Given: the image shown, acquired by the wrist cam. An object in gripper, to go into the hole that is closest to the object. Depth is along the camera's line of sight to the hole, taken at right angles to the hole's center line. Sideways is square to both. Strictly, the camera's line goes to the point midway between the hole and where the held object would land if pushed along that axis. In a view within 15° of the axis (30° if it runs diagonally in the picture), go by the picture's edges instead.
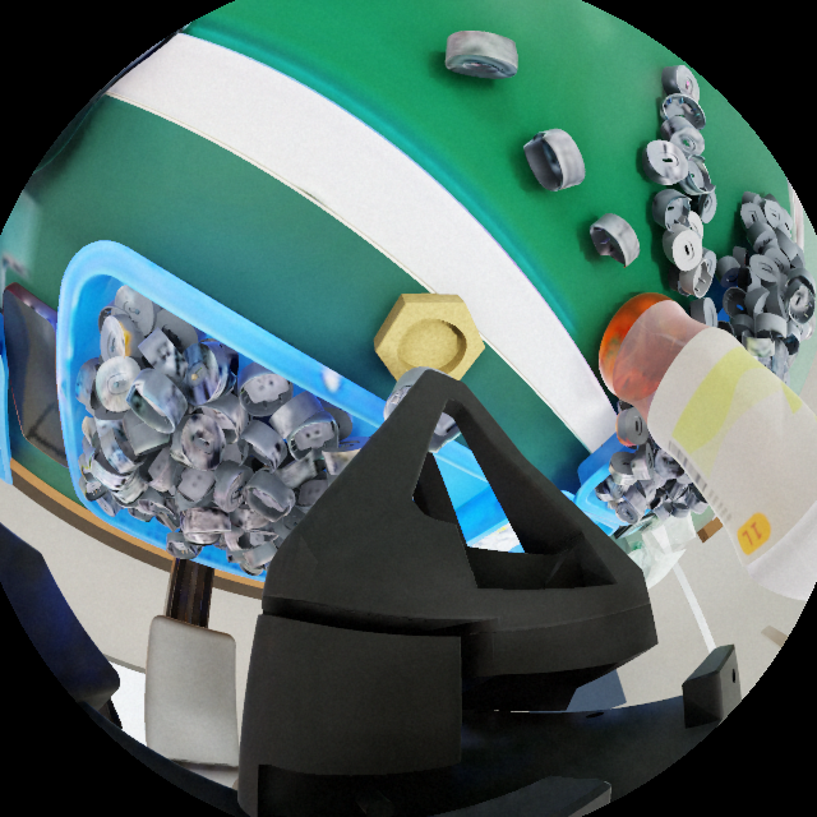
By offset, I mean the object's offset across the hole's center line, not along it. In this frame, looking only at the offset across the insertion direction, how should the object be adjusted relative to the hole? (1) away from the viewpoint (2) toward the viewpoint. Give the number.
1

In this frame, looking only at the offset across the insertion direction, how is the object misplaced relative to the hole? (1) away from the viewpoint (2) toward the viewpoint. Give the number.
2

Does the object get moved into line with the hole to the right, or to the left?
right

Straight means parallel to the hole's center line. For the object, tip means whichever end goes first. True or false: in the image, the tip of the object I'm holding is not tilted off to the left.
True

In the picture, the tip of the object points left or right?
right

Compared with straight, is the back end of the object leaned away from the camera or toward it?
Toward the camera

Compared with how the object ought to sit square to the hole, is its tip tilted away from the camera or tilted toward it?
Away from the camera
